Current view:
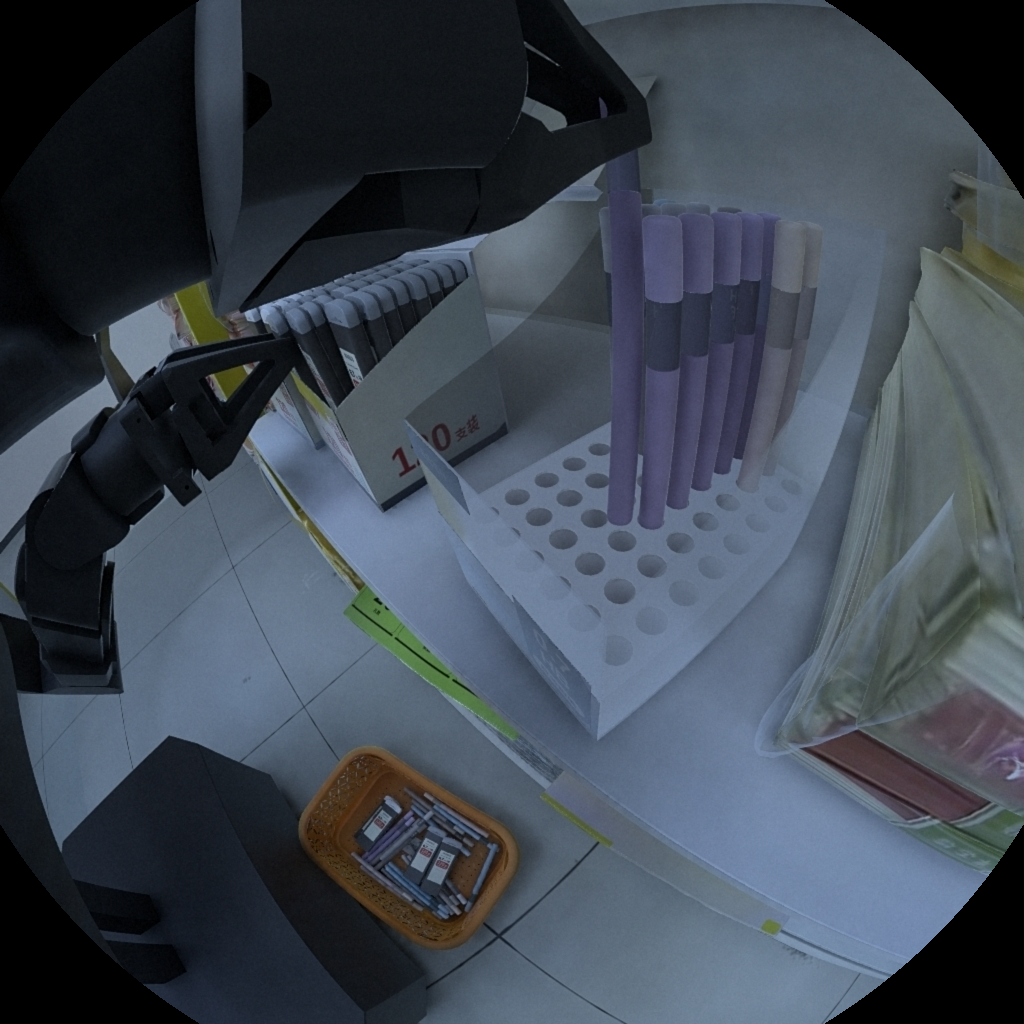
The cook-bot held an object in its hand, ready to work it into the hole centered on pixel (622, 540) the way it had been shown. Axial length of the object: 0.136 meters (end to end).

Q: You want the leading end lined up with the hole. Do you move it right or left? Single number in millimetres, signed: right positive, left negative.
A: 1.2

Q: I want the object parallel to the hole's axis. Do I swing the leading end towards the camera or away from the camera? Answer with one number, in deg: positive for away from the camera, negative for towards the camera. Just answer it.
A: 15

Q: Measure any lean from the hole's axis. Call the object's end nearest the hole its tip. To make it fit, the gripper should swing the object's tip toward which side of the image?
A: Right

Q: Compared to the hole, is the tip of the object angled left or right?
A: Left.

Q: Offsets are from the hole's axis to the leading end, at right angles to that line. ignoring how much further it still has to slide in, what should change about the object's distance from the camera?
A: make it closer

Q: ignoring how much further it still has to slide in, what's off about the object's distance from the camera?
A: it's too far

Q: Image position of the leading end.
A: (619, 520)

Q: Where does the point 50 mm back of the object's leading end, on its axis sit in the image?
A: (627, 366)

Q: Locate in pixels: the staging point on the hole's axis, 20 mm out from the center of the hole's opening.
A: (624, 495)

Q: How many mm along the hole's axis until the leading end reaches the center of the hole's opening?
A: 3.3 mm

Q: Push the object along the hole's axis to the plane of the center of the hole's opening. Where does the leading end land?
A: (619, 527)

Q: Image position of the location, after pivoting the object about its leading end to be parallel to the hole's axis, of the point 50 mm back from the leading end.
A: (620, 382)
